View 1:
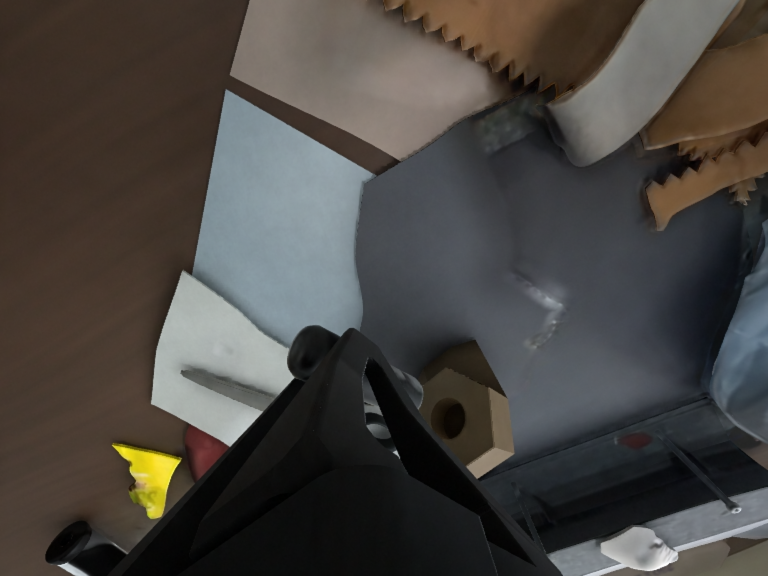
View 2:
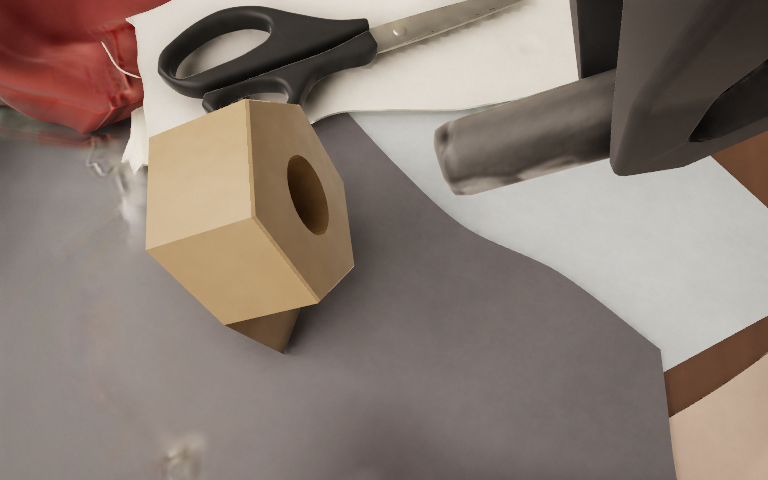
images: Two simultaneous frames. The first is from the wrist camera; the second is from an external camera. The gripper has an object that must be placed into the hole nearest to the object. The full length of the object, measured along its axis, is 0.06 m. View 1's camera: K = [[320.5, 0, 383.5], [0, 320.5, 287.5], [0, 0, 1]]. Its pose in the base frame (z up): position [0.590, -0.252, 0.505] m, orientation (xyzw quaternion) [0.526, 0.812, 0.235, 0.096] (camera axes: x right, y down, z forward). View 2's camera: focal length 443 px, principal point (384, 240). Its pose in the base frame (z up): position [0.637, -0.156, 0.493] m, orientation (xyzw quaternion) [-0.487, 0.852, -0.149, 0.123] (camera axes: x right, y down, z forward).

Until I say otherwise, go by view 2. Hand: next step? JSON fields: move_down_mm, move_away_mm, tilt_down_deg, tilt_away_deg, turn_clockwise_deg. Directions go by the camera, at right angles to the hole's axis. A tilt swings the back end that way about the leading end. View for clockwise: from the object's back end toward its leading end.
{"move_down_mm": -1.8, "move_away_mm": -2.2, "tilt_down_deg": -1, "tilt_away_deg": -3, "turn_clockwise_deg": 0}
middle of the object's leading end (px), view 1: (411, 398)
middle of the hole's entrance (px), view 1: (447, 417)
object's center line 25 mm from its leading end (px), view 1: (372, 381)
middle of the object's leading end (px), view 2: (438, 163)
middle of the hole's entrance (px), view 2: (309, 195)
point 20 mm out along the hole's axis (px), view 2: (390, 169)
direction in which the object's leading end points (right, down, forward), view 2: [-0.94, 0.25, 0.23]
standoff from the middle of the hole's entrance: 30.3 mm
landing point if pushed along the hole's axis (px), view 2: (315, 201)
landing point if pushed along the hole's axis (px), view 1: (445, 412)
